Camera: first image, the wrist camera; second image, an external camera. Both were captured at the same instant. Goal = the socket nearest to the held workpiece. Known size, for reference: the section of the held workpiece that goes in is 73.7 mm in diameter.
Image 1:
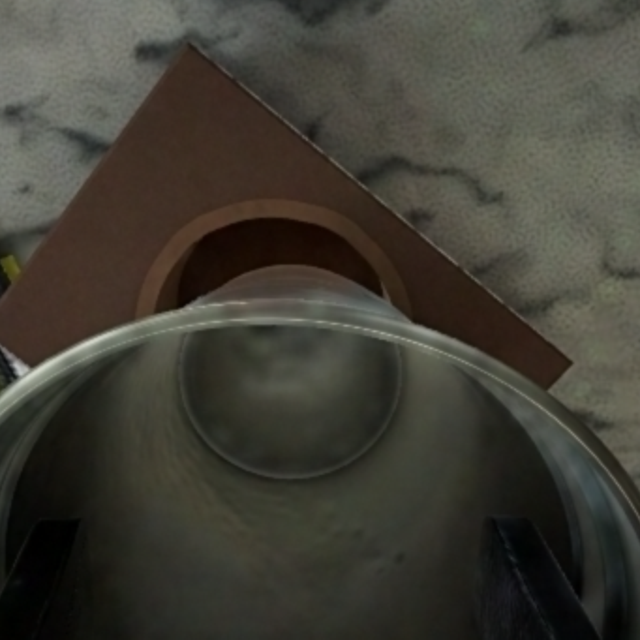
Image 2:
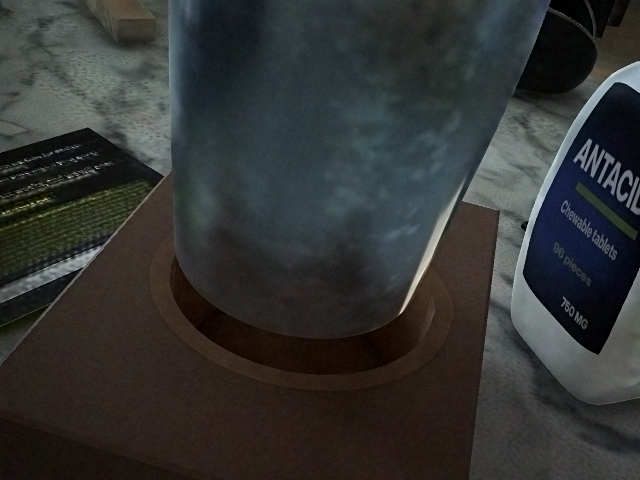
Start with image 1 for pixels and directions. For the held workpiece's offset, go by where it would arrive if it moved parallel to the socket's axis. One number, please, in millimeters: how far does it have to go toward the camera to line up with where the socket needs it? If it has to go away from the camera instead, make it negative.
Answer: +5.5 mm
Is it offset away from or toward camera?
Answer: Away
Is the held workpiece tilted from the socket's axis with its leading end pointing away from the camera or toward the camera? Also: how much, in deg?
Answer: away, 0.4°
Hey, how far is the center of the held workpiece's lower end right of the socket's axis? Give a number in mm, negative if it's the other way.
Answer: 7.1
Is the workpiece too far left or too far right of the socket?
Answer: right
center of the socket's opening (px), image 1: (273, 338)
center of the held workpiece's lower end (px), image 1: (292, 371)
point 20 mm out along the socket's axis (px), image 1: (269, 357)
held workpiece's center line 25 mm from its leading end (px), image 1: (292, 402)
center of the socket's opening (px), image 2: (304, 282)
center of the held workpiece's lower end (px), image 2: (299, 262)
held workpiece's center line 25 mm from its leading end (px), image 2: (315, 181)
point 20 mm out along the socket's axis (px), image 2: (316, 222)
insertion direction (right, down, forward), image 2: [-0.16, 0.82, 0.54]
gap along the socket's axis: 12.3 mm
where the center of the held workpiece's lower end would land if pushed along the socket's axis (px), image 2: (292, 298)
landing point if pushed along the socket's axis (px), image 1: (293, 358)
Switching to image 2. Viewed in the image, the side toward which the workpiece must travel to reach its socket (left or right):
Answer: Right
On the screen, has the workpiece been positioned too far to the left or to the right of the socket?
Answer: It has been positioned too far to the left.
